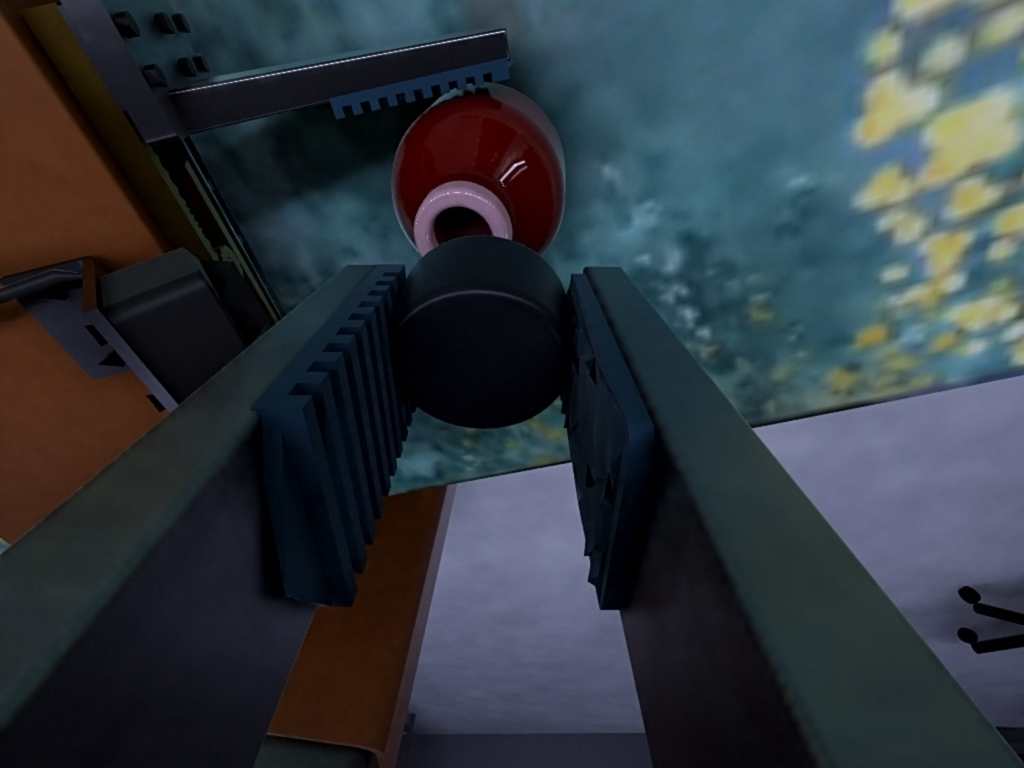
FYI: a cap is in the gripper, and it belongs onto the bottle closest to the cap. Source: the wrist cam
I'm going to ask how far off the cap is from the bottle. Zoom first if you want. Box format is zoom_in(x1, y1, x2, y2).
zoom_in(350, 40, 700, 390)
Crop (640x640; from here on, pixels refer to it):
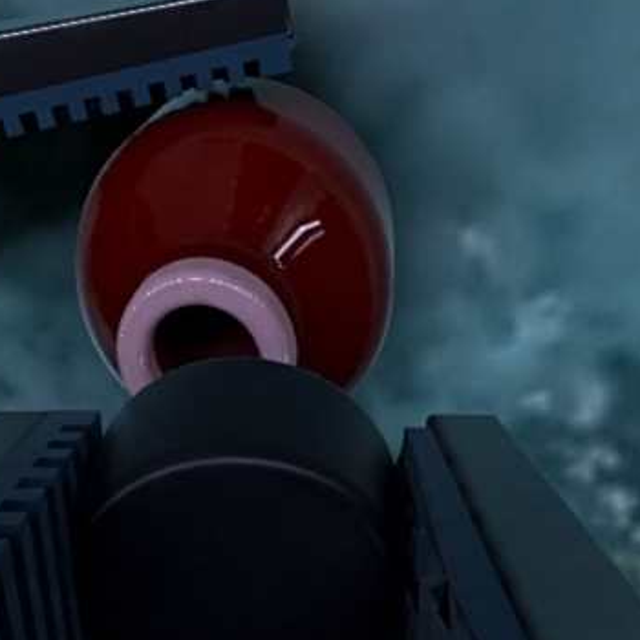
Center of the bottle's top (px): [202, 366]
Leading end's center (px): [246, 498]
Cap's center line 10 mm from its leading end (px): [240, 570]
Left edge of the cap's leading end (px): [97, 453]
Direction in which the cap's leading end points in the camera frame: [0.01, -0.67, 0.75]
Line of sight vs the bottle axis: 26°
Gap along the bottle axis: 36 mm
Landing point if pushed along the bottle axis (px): [287, 335]
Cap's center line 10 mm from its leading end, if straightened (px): [229, 567]
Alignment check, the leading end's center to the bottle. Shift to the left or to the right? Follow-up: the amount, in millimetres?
8 mm left
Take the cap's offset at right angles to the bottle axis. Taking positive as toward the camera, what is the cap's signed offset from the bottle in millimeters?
+7 mm
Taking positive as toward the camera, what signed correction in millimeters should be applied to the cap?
-7 mm
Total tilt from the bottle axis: 5°
